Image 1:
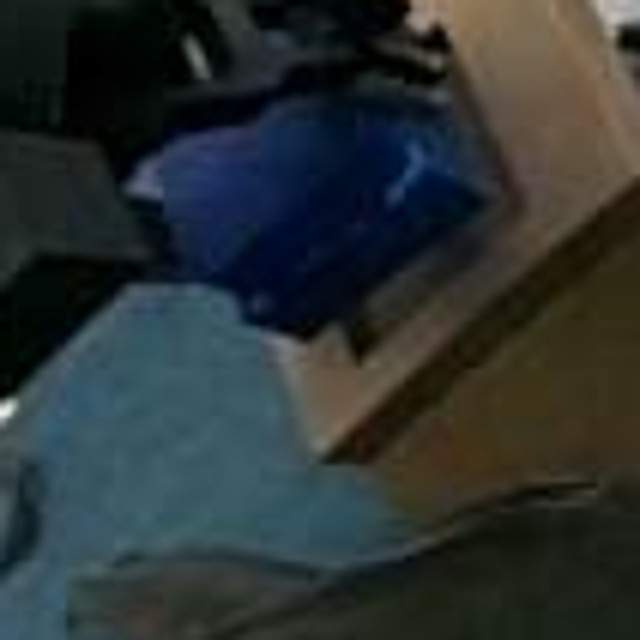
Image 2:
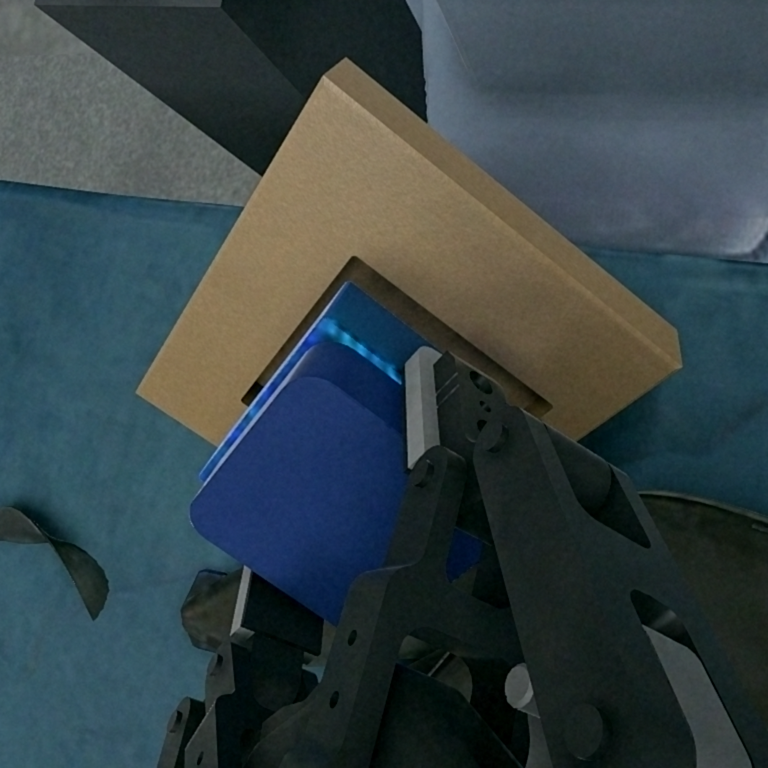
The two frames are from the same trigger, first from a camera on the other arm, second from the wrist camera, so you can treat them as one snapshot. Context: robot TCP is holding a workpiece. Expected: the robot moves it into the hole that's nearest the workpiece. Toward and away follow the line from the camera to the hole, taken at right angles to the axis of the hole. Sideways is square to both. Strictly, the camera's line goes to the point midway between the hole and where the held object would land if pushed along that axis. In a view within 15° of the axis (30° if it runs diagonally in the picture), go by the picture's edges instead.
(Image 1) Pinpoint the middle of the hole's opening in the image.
(396, 192)

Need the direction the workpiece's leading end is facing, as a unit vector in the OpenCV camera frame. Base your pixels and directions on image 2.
[0.20, -0.48, 0.85]

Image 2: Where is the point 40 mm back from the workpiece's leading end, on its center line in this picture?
(340, 521)

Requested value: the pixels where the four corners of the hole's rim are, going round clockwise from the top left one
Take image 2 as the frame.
(353, 253), (555, 406), (410, 517), (239, 401)

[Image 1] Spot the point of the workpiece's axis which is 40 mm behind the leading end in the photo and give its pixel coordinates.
(248, 135)

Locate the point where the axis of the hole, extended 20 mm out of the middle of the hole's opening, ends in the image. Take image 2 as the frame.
(367, 448)

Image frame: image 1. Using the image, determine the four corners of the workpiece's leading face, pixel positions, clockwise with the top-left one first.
(248, 170), (418, 25), (494, 202), (308, 347)

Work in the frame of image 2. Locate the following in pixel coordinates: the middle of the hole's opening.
(385, 403)

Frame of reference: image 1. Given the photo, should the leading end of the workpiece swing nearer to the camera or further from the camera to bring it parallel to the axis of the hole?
nearer

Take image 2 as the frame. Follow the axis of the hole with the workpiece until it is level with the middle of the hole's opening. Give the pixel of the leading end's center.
(385, 403)

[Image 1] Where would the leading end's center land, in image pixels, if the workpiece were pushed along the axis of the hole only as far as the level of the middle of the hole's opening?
(396, 191)

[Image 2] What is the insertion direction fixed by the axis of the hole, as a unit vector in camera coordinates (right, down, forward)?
[0.25, -0.59, 0.77]

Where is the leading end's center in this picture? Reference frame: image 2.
(375, 428)

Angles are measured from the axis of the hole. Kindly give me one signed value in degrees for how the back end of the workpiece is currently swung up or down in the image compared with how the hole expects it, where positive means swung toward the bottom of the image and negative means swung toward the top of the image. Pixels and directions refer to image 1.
-8°

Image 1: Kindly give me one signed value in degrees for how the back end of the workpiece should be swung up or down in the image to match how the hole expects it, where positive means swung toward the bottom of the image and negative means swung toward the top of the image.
+8°

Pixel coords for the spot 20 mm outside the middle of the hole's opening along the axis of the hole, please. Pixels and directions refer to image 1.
(336, 177)

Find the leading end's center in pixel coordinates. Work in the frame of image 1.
(363, 183)

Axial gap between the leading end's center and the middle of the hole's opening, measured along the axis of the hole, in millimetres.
11 mm
